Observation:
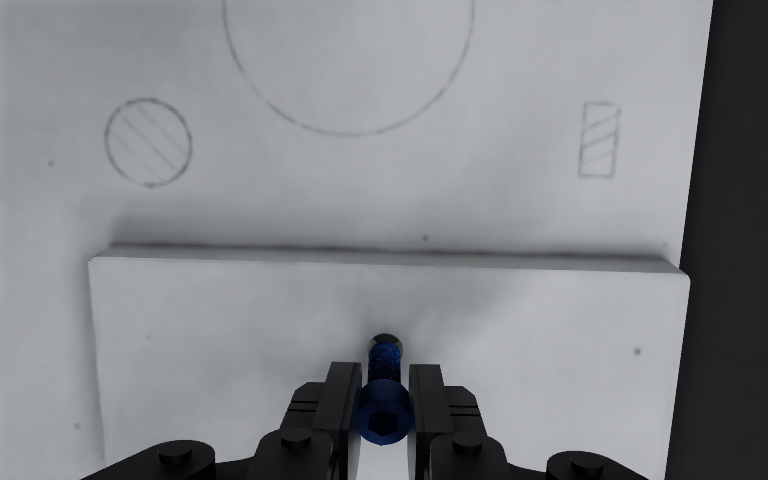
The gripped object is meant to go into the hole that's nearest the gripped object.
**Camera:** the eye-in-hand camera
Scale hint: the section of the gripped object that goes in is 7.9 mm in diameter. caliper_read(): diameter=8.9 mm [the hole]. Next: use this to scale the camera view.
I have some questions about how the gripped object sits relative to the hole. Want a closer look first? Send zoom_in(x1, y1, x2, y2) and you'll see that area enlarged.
zoom_in(340, 310, 480, 450)
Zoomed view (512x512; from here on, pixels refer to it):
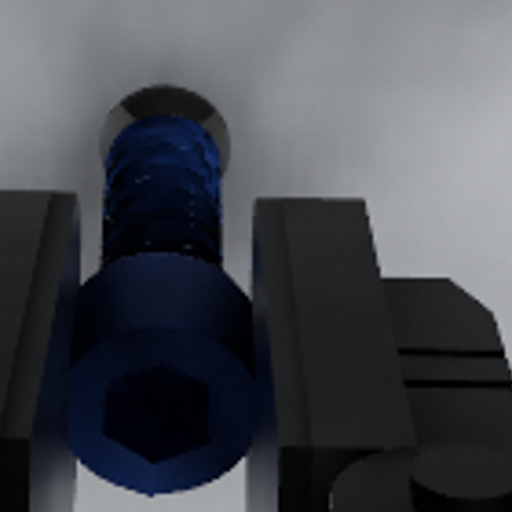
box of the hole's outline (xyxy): [100, 87, 228, 206]
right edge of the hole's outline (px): (229, 152)

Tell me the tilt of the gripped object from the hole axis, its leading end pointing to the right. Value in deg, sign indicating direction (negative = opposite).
-2

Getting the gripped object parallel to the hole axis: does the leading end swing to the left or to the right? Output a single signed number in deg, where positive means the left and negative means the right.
-2
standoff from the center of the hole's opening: 1.9 mm
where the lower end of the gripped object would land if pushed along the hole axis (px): (164, 148)
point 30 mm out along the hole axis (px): (148, 349)
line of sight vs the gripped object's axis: 32 deg
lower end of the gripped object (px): (163, 159)
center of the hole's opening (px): (164, 147)
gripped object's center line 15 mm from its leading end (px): (161, 286)
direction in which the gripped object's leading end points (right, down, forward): [0.01, -0.39, 0.92]
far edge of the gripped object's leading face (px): (159, 208)

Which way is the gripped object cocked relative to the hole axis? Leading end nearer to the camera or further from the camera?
nearer

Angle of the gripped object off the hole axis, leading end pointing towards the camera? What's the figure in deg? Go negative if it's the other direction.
+9
